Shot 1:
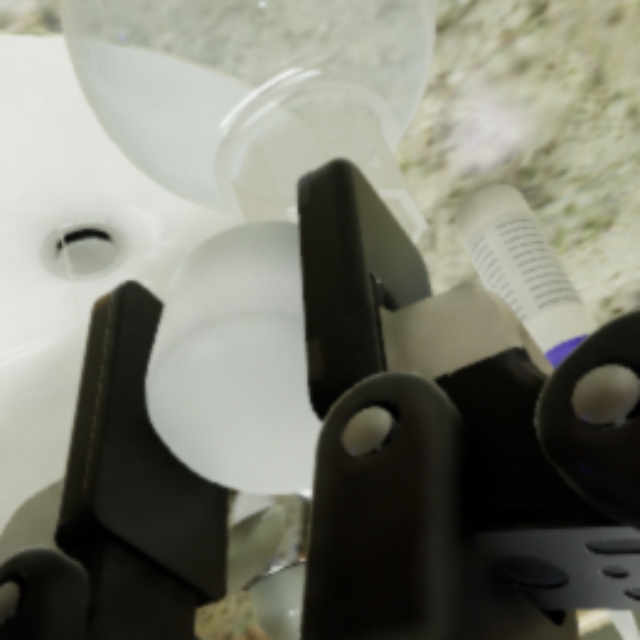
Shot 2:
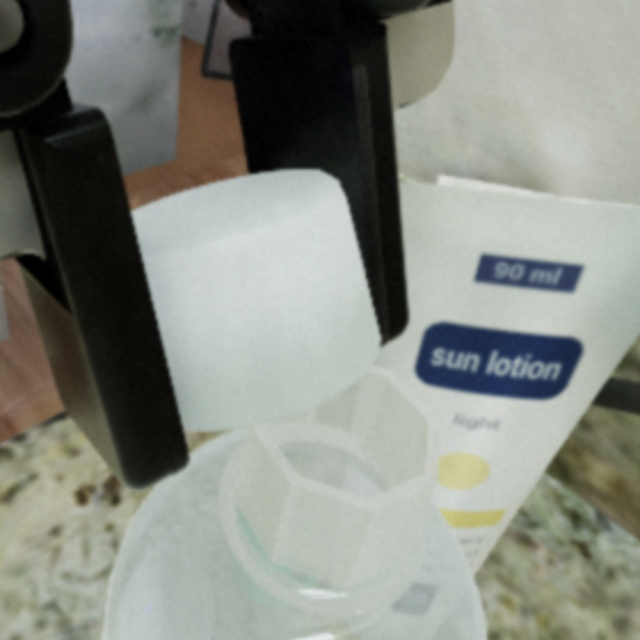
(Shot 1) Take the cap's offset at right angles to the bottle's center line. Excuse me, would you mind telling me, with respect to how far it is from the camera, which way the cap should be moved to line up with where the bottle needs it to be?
Farther from the camera
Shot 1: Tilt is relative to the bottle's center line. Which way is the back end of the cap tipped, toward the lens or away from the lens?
Toward the lens
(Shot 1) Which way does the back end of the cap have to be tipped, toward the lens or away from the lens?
Away from the lens
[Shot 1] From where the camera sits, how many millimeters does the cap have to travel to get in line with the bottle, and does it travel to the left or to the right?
12 mm, to the right
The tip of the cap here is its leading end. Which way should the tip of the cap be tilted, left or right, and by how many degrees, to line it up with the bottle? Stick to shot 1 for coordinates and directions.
Left, 13 degrees
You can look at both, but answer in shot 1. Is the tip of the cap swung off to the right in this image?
Yes.
